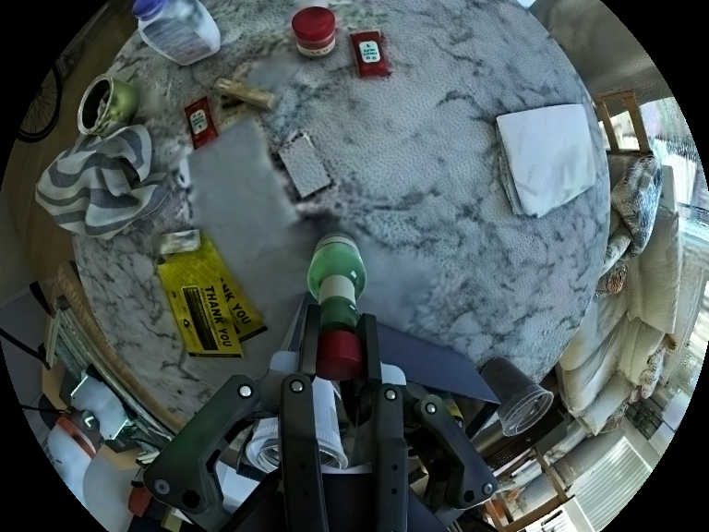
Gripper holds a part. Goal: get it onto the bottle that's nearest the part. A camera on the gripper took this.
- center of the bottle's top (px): (337, 336)
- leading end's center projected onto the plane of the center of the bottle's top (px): (336, 336)
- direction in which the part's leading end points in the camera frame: [-0.05, -0.60, 0.80]
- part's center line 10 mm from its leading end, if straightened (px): (336, 357)
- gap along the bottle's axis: 6.9 mm
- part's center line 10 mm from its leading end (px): (336, 361)
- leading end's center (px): (336, 344)
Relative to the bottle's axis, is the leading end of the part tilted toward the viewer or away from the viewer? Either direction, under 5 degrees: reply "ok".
toward
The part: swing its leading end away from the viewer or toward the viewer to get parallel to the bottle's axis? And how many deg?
away, 19 degrees
